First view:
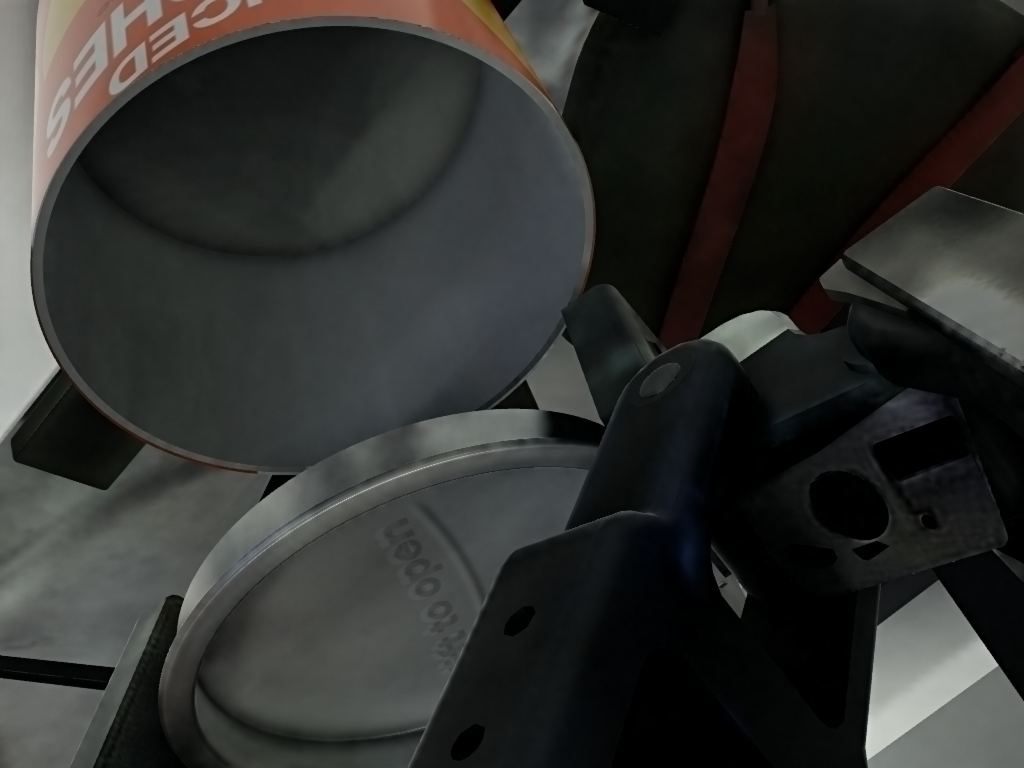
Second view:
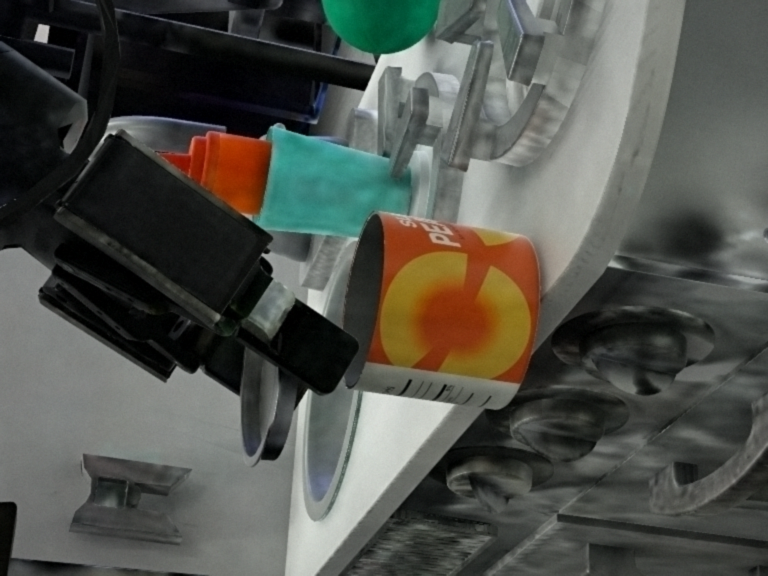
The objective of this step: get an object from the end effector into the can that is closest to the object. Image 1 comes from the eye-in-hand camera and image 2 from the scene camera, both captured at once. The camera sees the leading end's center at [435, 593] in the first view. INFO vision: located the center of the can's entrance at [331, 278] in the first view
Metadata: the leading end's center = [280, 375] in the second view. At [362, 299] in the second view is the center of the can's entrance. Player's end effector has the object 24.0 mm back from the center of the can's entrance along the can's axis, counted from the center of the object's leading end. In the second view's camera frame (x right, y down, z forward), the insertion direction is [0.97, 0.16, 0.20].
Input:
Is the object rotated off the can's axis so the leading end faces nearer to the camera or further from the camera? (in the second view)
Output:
Further
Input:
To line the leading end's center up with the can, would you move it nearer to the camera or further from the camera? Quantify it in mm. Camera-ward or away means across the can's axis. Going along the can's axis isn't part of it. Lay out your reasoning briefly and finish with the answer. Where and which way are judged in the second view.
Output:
The second view: leading end at [280, 375], can at [362, 299]
The first view: leading end at [435, 593], can at [331, 278]
Let g be the gap along the axis, d the offset away from the second view's camera, and s the offset downward in the second view
s ≈ 30.7 mm
In the second view it looks 24.5 mm out along the axis: 0.98 g + 0.19 d - 0.01 s = 24.5
In the first view it looks 2.1 mm across the axis (right is positive): -0.97 d + 0.26 s = 2.1
Solving: g = 24.1 mm, d = 6.1 mm
Final answer: Nearer, 6.1 mm
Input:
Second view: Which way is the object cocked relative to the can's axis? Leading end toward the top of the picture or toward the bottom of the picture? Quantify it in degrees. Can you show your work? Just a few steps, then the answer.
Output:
Leading end at [280, 375]
10 mm back along its center line: [252, 372]
If it were straight, that would be at [252, 371]
The difference has a component of 1.3 px toward the bottom of the picture
At about 2.85 px/mm, that's 1.3 / 2.85 = 0.5 mm
Its back end leans asin(0.5 / 10) = 3° that way, so its leading end points toward the top of the picture
Final answer: Up, 3°
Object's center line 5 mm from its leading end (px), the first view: [447, 626]
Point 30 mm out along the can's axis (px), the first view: [381, 463]
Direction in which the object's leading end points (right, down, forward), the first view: [-0.34, -0.66, 0.67]
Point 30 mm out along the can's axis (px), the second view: [279, 286]
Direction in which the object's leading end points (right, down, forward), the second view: [0.96, 0.11, 0.27]
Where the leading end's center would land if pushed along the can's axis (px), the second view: [346, 384]
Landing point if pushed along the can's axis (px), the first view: [394, 452]
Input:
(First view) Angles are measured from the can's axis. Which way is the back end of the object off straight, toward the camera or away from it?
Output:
Away from the camera, by 2°.
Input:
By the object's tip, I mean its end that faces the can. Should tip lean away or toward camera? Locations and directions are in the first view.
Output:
away
